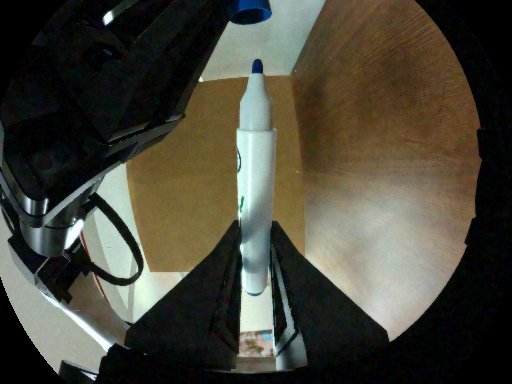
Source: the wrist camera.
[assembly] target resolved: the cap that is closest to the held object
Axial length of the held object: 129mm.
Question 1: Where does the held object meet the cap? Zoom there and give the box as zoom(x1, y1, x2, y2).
zoom(160, 0, 340, 180)
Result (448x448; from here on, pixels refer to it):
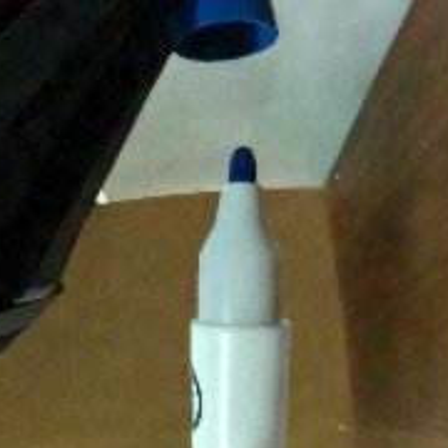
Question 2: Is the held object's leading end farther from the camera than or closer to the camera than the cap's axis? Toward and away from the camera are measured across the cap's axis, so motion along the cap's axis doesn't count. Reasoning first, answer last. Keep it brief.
Leading end at (243, 145), cap at (225, 41)
Gap along the axis ≈ 16.9 mm
Pushed straight in, it lands at (226, 51)
Its miss has a component of 9.5 px farther from the camera
Scale that way ≈ 2.6 px/mm
Offset = 9.5 / 2.6 = 3.7 mm
=> Farther
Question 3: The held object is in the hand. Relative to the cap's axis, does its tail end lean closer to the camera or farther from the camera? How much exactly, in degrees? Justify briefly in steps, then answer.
If it were straight, the held object would be seen about 76° from end-on
It's seen about 76° from end-on
Its tail end leans 76 - 76 = 0°
=> 0°
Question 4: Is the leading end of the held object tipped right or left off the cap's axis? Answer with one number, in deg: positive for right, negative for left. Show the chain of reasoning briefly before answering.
Leading end at (243, 145)
30 mm back along its center line: (240, 335)
If it were straight, that would be at (271, 333)
The difference has a component of 30.9 px left
At about 6.42 px/mm, that's 30.9 / 6.42 = 4.8 mm
Its tail end leans asin(4.8 / 30) = 9° that way, so its leading end points right
=> 9
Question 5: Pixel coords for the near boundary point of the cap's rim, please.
(221, 22)
